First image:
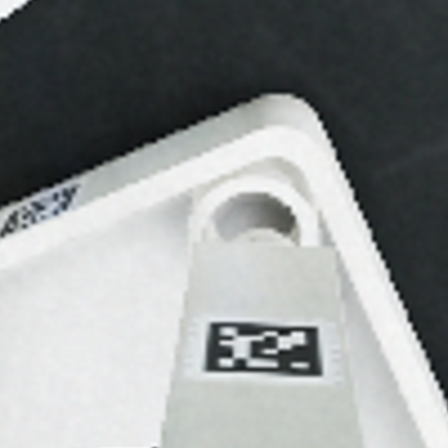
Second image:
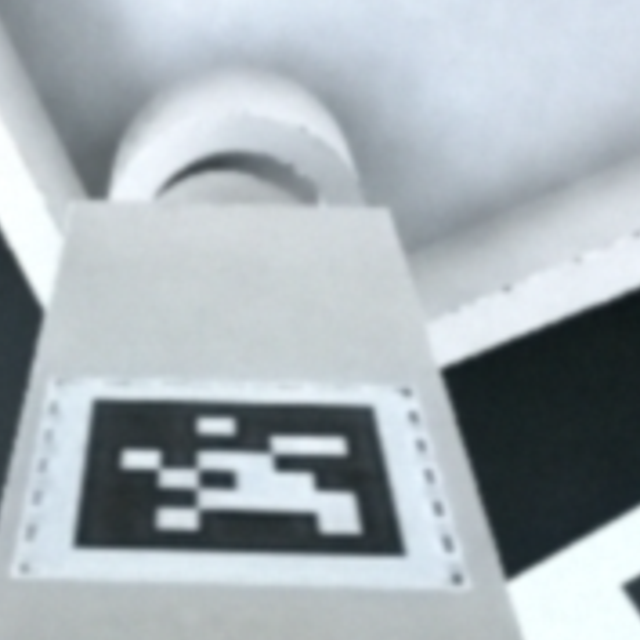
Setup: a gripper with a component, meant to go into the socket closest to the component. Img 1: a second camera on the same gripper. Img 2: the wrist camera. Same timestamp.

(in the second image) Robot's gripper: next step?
Tilt the component's rear end 2.5° toward the camera, pivoting on its leading end. Shift the component 0.002 m right and 0.003 m away from the camera. Then slide it straight in.
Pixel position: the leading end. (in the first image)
(260, 268)
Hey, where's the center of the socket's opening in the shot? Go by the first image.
(253, 238)
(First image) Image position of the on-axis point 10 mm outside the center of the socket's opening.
(252, 254)
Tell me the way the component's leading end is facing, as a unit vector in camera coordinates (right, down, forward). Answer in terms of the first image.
[0.00, -0.06, 1.00]
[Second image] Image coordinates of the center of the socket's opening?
(236, 252)
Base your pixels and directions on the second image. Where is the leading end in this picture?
(221, 254)
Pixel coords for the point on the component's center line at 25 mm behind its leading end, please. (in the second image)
(223, 346)
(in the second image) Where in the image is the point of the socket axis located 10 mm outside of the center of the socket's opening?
(238, 280)
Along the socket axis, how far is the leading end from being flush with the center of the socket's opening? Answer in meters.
0.010 m
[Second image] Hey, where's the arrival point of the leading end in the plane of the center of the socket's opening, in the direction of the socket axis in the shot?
(220, 226)
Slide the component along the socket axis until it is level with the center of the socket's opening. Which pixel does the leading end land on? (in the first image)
(261, 251)
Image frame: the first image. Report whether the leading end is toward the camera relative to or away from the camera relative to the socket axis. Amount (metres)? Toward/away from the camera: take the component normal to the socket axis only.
0.003 m away
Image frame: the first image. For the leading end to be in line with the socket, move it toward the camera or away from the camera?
toward
